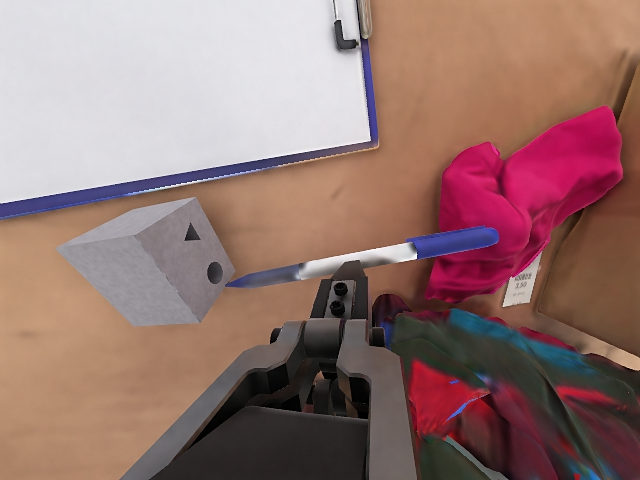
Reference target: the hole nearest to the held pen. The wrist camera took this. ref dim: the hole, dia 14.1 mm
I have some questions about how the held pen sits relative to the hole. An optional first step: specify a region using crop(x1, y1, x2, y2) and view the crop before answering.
crop(170, 220, 280, 330)
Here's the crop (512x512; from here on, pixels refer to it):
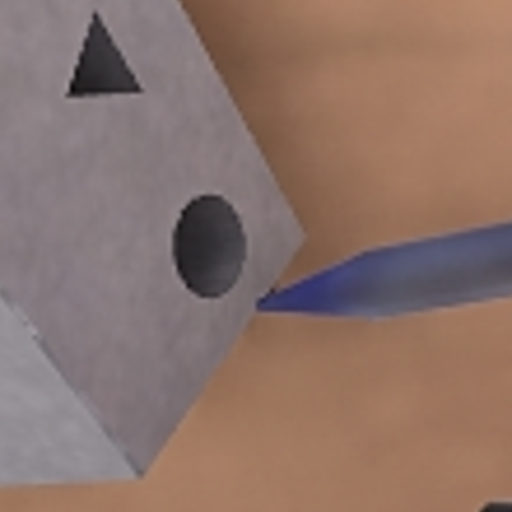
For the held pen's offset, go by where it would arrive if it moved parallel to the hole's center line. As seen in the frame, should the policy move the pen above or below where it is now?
Above
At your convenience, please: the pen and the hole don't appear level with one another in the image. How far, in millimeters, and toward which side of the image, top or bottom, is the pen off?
Toward the bottom, 8.6 mm
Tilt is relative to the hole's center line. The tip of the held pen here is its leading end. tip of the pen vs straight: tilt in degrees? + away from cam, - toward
-7.2°
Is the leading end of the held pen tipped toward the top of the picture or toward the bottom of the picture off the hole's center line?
down
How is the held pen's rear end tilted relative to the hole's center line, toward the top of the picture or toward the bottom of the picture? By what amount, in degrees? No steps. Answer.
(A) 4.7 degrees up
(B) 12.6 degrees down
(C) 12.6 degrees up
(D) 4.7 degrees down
A
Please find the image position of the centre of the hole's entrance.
[211, 246]
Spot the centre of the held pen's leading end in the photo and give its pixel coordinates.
[258, 305]
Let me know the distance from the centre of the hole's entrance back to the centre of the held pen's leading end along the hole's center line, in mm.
8.4
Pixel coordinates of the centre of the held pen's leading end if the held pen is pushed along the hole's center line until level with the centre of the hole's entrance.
[203, 311]
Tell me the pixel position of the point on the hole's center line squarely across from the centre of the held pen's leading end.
[264, 240]
